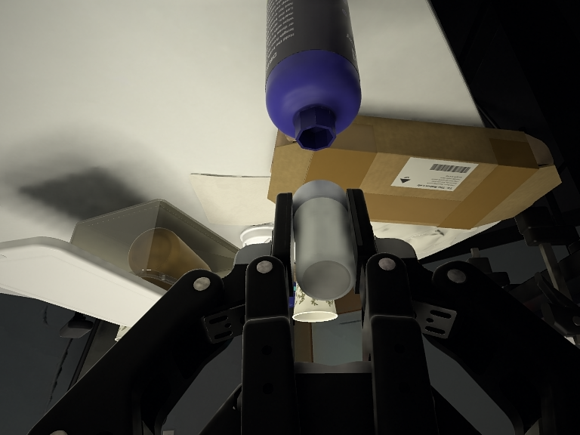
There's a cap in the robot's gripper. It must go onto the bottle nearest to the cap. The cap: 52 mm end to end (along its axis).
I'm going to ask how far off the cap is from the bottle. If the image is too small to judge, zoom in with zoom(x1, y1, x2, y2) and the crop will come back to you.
zoom(130, 40, 410, 320)
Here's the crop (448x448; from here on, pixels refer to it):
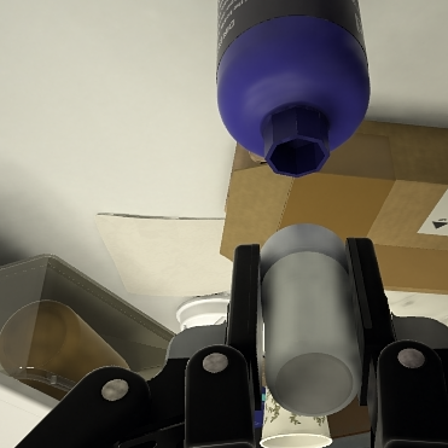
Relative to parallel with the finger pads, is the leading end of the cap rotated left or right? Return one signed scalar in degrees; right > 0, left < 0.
0
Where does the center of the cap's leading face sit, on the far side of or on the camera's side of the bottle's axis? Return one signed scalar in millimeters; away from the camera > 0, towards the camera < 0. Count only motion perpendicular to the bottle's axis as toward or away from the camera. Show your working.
Leading end at (303, 265), bottle at (297, 157)
Gap along the axis ≈ 38.0 mm
Pushed straight on, it lands at (296, 155)
Its miss has a component of 1.7 px towards the camera
Scale that way ≈ 2.16 px/mm
Offset = 1.7 / 2.16 = 0.8 mm
So: -0.8
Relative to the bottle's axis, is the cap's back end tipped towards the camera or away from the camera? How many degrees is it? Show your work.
If it were straight, the cap would be seen about 61° from end-on
It's seen about 27° from end-on
Its back end leans 61 - 27 = 34° towards the camera, so its leading end points away from the camera
So: towards, 34°
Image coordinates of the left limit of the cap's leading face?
(257, 268)
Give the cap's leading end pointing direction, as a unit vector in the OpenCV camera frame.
[0.03, -0.48, 0.88]
